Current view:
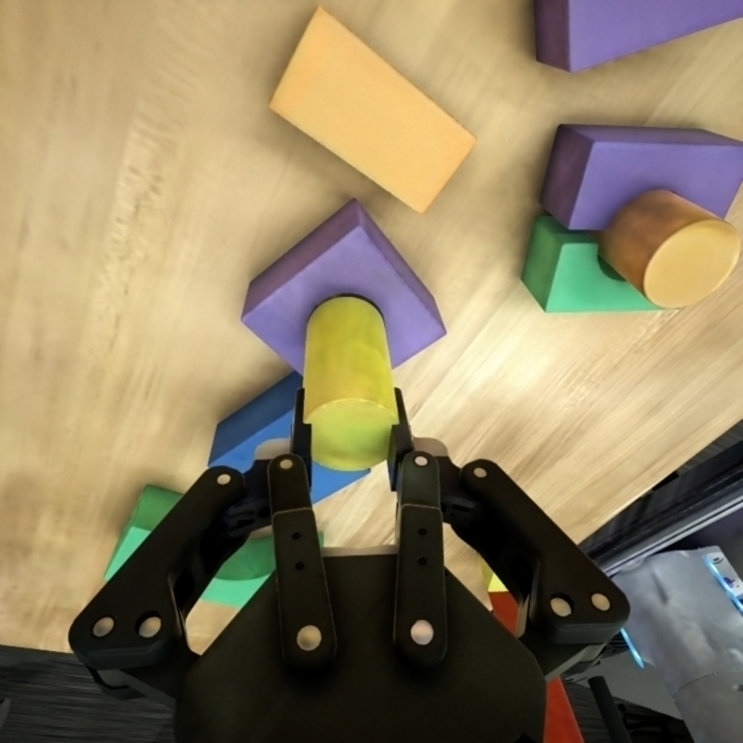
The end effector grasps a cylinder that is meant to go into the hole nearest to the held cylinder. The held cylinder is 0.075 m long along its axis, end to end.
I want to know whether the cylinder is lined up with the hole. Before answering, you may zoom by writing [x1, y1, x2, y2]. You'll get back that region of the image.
[200, 230, 470, 500]
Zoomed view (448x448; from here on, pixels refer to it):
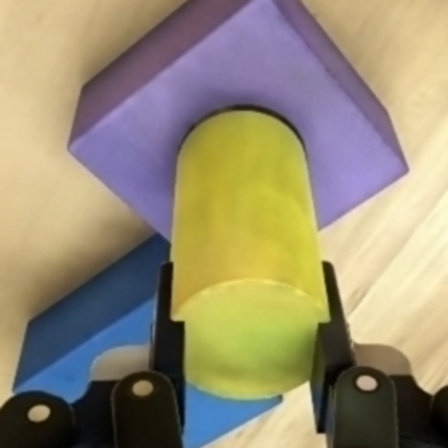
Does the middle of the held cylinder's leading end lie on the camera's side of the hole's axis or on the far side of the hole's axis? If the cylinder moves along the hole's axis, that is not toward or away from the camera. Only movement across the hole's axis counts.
Camera's side
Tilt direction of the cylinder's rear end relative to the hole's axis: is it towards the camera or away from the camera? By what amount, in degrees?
0°
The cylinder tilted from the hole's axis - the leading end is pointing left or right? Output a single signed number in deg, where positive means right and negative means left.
1
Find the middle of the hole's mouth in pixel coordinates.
[242, 161]
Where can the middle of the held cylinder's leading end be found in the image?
[241, 165]
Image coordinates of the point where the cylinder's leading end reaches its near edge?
[237, 109]
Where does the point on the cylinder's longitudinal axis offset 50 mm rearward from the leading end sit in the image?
[246, 274]
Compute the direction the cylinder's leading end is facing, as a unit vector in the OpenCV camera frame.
[-0.07, -0.61, 0.79]
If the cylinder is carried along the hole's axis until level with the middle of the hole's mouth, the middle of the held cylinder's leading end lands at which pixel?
[241, 156]
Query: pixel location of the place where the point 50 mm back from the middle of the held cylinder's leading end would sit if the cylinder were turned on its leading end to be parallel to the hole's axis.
[249, 273]
